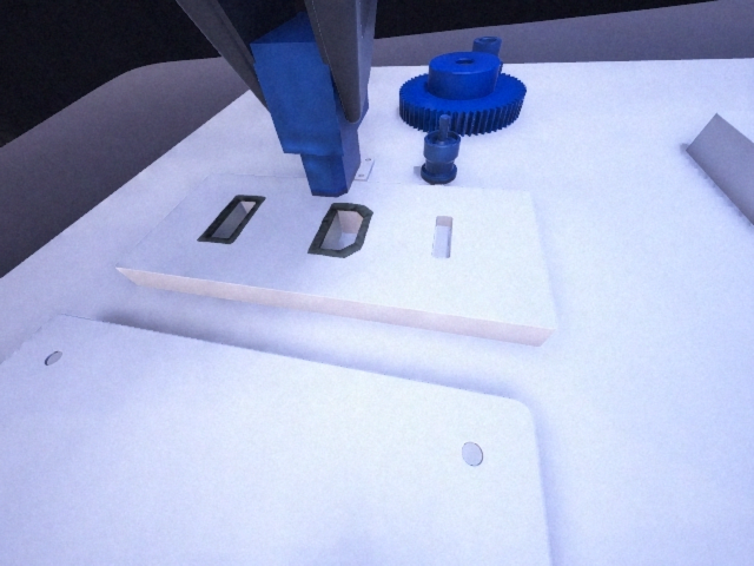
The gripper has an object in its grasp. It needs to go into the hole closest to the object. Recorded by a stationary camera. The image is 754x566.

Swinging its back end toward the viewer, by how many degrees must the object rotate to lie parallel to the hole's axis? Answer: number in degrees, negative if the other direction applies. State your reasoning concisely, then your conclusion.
If it were straight, the object would be seen about 60° from end-on
It's seen about 59° from end-on
Its back end leans 60 - 59 = 1° toward the viewer, so its bottom points away from the viewer
Answer: -1

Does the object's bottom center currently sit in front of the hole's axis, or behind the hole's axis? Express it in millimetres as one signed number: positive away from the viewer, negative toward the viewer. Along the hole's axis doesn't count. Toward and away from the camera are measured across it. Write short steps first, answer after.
Bottom at [339, 175], hole at [343, 227]
Gap along the axis ≈ 17.9 mm
Pushed straight in, it lands at [350, 232]
Its miss has a component of 5.6 px toward the viewer
Scale that way ≈ 2.25 px/mm
Offset = 5.6 / 2.25 = 2.5 mm
Answer: -2.5

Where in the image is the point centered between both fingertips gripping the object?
[320, 96]

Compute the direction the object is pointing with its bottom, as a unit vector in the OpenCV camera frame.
[0.06, 0.60, 0.80]

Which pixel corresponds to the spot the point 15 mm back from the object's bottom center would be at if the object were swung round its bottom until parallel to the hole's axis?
[325, 105]

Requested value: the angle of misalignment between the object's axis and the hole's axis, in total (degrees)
1°
